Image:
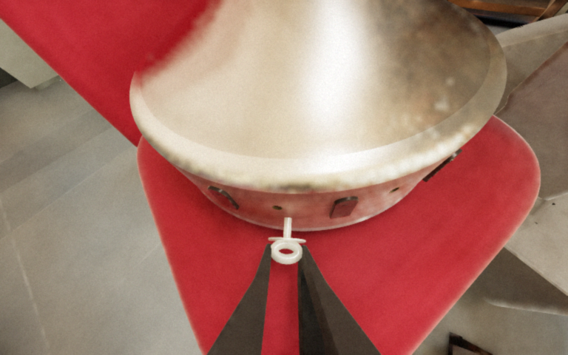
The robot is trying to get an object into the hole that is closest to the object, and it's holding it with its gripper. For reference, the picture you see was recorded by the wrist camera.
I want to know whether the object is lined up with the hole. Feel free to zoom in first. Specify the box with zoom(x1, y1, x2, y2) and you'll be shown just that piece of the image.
zoom(250, 180, 350, 280)
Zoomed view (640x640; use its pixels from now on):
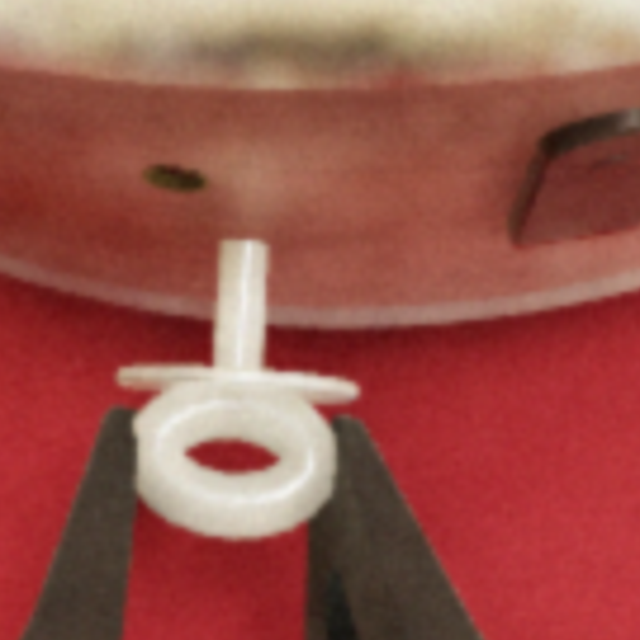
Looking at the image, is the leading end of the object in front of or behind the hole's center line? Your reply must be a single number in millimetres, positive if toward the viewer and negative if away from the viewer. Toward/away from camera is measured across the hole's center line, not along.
-8.9
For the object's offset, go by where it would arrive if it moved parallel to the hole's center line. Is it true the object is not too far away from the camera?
No
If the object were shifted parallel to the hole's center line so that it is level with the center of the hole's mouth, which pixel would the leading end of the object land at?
(247, 215)
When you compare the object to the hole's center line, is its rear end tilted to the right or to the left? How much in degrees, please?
right, 4 deg
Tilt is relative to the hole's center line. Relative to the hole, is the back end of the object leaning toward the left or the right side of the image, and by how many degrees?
Toward the right side, 4 degrees
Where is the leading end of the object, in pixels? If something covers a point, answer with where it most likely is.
(244, 244)
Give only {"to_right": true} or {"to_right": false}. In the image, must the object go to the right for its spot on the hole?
{"to_right": false}
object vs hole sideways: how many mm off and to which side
8.9 mm, right
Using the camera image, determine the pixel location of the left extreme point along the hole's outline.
(147, 177)
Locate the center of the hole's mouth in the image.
(175, 181)
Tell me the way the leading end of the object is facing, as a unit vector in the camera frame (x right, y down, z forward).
[0.06, -0.91, 0.40]
